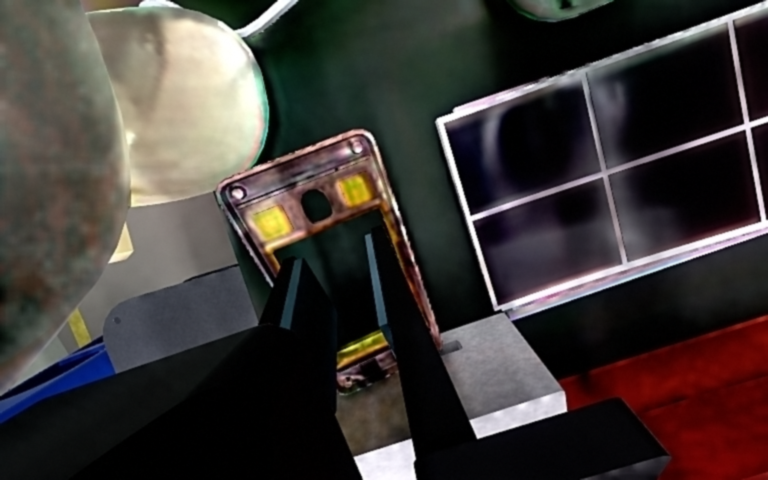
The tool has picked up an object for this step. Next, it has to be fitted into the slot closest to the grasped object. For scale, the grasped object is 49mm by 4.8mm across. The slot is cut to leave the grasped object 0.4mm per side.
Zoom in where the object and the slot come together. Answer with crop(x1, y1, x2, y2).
crop(230, 100, 610, 480)
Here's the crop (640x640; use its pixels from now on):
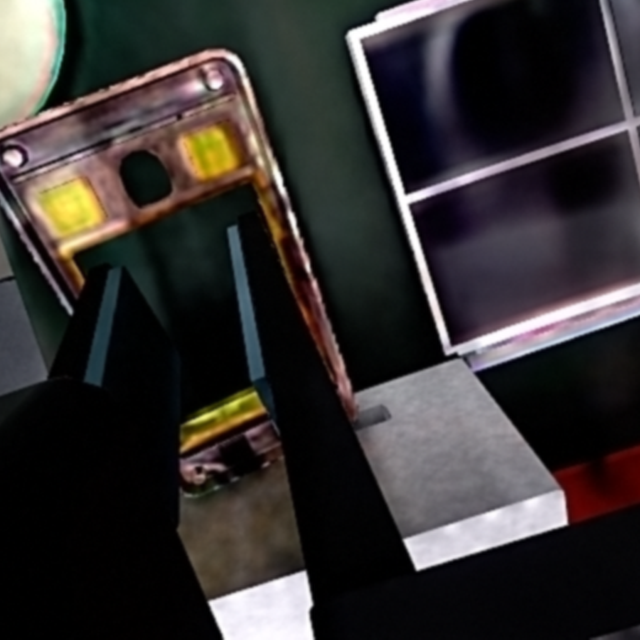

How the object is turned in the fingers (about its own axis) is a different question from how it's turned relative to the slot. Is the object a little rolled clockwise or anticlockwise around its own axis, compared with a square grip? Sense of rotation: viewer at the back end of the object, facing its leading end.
Anticlockwise

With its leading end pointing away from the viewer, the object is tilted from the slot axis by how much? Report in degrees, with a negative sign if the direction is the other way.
1

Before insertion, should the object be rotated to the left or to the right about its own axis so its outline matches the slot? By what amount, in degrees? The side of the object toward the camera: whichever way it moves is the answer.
8 degrees left
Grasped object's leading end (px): x=273, y=455
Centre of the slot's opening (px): x=297, y=441
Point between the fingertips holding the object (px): x=200, y=297
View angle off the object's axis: 42 degrees
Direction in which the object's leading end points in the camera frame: [0.32, 0.86, 0.41]

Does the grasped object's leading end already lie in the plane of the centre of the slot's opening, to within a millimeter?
Yes
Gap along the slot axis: 0 mm
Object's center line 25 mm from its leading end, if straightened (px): x=239, y=384
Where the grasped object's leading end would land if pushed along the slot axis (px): x=274, y=456
